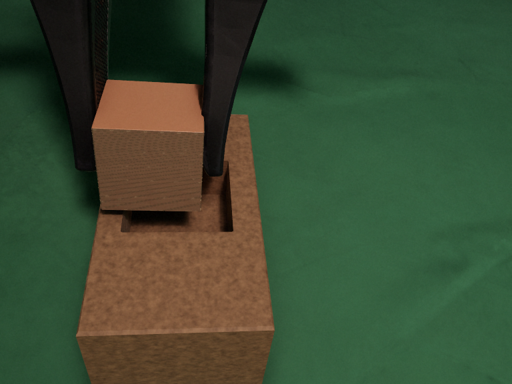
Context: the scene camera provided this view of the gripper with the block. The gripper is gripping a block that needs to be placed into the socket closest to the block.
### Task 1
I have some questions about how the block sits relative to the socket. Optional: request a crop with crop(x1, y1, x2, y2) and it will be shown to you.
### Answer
crop(20, 30, 280, 290)
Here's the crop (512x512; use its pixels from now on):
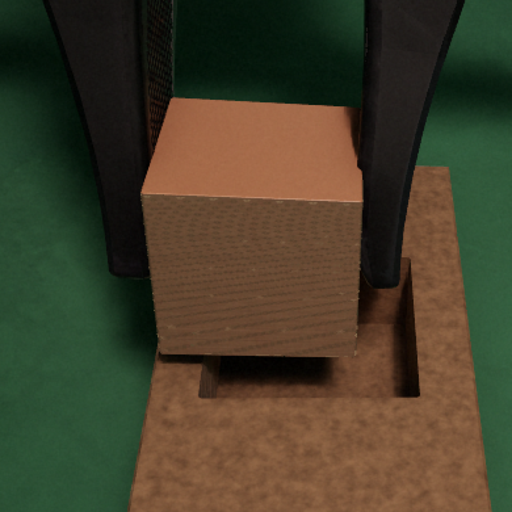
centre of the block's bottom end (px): (265, 300)
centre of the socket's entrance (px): (313, 322)
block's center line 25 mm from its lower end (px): (261, 171)
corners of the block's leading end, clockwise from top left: (184, 247), (355, 253), (356, 358), (158, 355)
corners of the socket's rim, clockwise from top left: (217, 254), (410, 257), (420, 397), (197, 398)
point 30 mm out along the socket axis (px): (309, 182)
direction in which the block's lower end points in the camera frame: [-0.10, 0.78, 0.62]
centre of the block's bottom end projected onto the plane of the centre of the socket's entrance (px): (266, 313)
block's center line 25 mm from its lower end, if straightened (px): (257, 182)
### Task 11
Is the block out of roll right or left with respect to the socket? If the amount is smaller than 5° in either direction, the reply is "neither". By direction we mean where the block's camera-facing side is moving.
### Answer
neither
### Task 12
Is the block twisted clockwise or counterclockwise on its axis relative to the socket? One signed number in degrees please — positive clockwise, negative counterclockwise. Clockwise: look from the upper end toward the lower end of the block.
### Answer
0
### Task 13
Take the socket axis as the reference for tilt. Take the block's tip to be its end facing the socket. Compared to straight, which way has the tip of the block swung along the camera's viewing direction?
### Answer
Toward the camera
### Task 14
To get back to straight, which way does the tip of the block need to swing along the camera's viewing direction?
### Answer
Away from the camera
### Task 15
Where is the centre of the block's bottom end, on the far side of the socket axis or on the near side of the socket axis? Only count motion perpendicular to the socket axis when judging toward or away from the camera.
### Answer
far side
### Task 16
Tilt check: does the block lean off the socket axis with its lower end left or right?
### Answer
left
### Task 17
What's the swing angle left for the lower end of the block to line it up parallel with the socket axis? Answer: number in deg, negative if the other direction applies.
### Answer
-2
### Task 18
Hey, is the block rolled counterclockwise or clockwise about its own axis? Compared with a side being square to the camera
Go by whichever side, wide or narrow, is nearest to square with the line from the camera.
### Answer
clockwise
